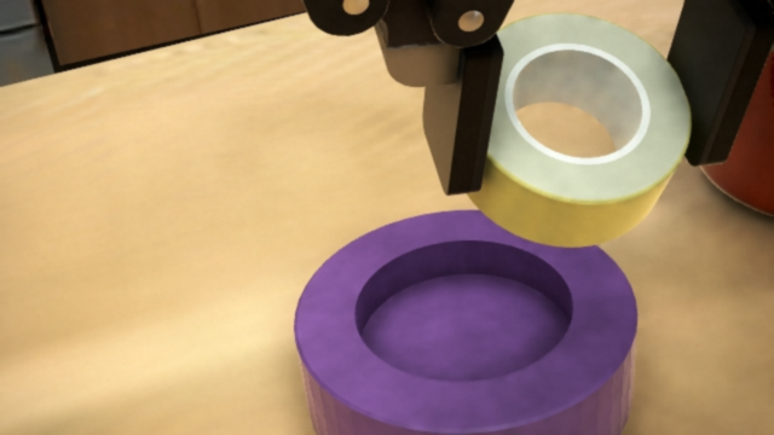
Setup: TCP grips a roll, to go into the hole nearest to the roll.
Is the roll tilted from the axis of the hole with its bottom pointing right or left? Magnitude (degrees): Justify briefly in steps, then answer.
Bottom at (556, 152)
10 mm back along its center line: (567, 125)
If it were straight, that would be at (556, 110)
The difference has a component of 9.7 px right
At about 5.03 px/mm, that's 9.7 / 5.03 = 1.9 mm
Its top leans asin(1.9 / 10) = 11° that way, so its bottom points left
Answer: 11 degrees left
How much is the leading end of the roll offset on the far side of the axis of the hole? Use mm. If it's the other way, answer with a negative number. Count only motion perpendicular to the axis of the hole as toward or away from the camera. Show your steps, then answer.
Bottom at (556, 152), hole at (462, 305)
Gap along the axis ≈ 41.8 mm
Pushed straight in, it lands at (556, 306)
Its miss has a component of 3.6 px towards the camera
Scale that way ≈ 2.78 px/mm
Offset = 3.6 / 2.78 = 1.3 mm
Answer: -1.3
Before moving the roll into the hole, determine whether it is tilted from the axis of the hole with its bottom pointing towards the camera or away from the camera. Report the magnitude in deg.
26 degrees away
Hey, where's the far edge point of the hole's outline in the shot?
(464, 240)
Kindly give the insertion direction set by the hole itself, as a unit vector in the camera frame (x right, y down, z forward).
[0.09, 0.82, 0.57]
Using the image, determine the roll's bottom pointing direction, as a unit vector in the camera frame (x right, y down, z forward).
[-0.08, 0.48, 0.87]
